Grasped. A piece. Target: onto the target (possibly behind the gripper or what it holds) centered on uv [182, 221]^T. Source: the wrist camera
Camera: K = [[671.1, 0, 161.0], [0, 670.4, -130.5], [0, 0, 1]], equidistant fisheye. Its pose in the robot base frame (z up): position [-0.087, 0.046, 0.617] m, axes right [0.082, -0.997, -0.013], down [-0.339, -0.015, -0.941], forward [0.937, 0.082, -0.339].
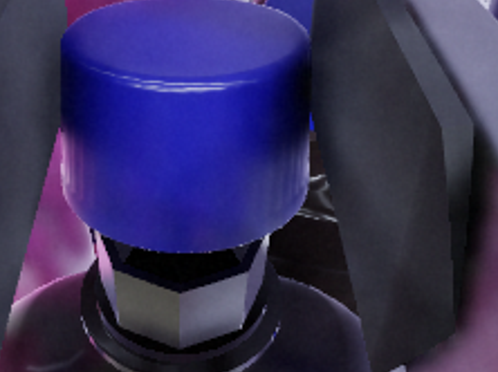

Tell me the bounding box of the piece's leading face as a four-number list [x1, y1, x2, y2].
[62, 123, 307, 254]

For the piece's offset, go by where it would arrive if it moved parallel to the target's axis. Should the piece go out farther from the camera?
Yes

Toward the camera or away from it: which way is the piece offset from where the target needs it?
Toward

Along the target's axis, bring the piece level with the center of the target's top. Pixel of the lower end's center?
[184, 239]

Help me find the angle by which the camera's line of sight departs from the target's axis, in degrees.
40.1

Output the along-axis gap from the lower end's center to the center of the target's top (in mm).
12

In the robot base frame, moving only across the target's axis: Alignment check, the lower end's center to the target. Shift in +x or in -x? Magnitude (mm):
3 mm +x

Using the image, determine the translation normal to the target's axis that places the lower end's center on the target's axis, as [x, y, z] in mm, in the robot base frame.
[3.0, 0.4, 0.0]

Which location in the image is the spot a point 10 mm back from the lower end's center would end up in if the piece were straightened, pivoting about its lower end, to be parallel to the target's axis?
[185, 116]

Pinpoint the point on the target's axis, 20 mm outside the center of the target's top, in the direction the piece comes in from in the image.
[183, 109]

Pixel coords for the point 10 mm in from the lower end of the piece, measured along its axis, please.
[185, 105]

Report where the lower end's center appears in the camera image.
[185, 179]

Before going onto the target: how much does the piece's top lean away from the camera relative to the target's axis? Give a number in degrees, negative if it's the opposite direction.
+13.0

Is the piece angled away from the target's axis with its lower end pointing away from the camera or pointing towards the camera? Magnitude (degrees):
13.0° towards

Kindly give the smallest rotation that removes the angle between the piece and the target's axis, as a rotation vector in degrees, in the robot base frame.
[1, -13, 0]

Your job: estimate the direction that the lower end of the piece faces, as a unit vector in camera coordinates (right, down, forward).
[0.01, 0.99, 0.12]

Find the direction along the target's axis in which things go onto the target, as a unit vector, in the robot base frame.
[0.00, 0.00, -1.00]

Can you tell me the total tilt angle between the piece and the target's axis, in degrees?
13.0
